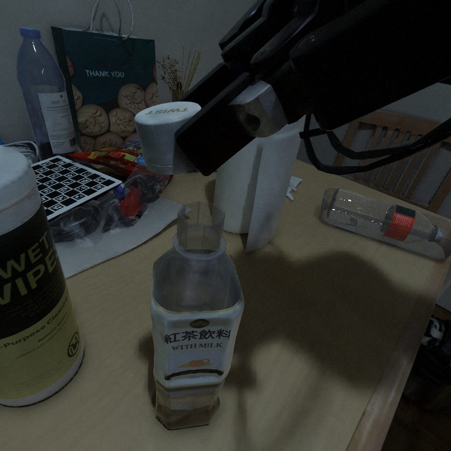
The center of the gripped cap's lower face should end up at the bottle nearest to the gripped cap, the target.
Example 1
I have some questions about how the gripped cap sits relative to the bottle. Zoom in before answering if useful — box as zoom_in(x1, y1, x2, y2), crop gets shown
zoom_in(90, 80, 280, 270)
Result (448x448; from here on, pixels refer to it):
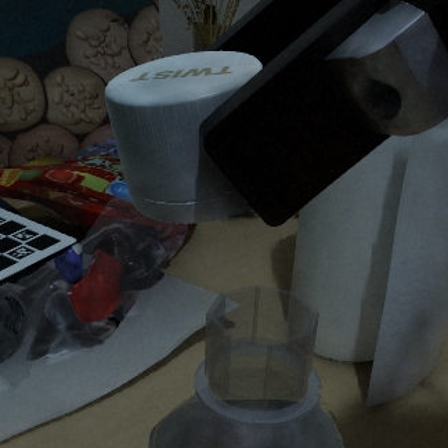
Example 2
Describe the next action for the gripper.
Tilt the gripped cap's top 14° to the right and 3° further from the camera, pivoting on its bottom. Move the gripped cap 13 mm to the right and 3 mm further from the camera. Then slide it straight on.
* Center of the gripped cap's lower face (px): (210, 184)
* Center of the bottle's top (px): (263, 313)
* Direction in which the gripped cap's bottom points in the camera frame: [0.11, 0.77, 0.62]
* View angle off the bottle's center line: 58°
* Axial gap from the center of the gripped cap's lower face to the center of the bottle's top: 32 mm
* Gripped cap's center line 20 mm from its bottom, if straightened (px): (212, 80)
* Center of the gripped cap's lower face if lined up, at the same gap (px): (274, 183)
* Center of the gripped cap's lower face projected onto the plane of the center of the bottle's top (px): (207, 318)
